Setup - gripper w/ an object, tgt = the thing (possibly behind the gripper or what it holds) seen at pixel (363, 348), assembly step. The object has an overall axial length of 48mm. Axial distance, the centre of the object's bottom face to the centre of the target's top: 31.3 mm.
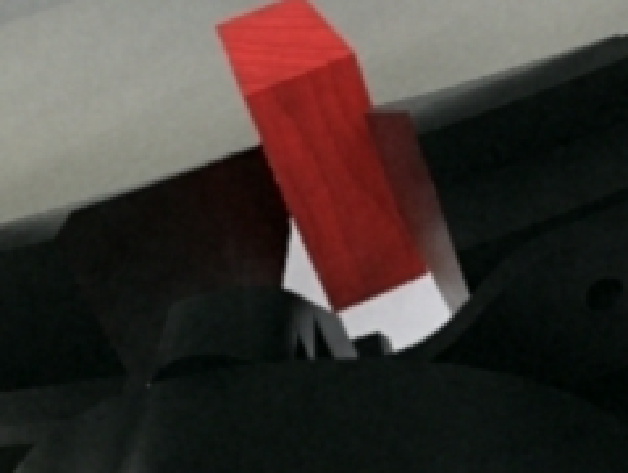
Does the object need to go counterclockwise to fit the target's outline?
No
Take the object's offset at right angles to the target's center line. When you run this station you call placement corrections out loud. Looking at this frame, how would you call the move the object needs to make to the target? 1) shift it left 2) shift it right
1
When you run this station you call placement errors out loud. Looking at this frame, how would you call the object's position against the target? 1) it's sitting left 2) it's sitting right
2
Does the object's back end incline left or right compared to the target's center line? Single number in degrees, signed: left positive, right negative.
0.0
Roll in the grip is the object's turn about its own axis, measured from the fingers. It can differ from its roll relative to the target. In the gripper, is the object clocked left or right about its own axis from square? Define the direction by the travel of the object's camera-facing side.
Right
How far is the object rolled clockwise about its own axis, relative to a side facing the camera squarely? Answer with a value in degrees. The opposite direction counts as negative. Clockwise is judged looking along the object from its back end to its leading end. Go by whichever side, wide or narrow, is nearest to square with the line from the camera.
-4.3
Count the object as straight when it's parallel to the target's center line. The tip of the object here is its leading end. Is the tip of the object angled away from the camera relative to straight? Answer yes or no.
no
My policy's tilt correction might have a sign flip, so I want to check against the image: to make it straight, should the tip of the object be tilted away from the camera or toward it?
The tip should be tilted away from the camera.
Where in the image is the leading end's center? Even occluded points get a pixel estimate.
(352, 241)
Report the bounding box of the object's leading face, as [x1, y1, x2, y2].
[289, 180, 429, 315]
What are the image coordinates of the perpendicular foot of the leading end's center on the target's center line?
(322, 250)
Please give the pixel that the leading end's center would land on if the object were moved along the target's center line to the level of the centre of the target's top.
(390, 339)
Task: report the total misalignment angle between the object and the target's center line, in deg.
1.6°
